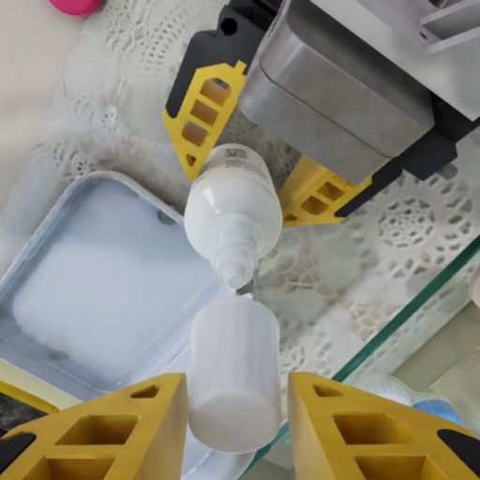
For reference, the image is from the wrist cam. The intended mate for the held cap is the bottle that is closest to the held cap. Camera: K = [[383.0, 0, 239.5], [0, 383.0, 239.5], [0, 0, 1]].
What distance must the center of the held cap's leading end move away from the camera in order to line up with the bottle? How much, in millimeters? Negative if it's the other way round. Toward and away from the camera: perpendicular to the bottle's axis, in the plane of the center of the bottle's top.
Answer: -2.9
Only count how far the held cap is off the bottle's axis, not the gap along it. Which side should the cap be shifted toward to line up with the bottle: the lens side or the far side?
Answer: the lens side
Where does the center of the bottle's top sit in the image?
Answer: [235, 282]
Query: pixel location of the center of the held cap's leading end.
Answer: [235, 332]
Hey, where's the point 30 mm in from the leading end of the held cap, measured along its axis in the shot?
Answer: [234, 424]
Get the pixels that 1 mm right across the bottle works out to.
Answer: 3.0
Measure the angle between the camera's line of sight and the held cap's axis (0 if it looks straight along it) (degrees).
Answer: 39 deg
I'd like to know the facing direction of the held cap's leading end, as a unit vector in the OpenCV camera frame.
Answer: [-0.01, -0.43, 0.90]
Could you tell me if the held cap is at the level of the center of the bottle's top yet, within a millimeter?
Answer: no
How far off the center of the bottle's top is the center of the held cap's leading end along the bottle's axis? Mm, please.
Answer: 22.1 mm
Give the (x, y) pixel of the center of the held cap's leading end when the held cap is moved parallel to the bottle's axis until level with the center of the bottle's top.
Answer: [235, 289]
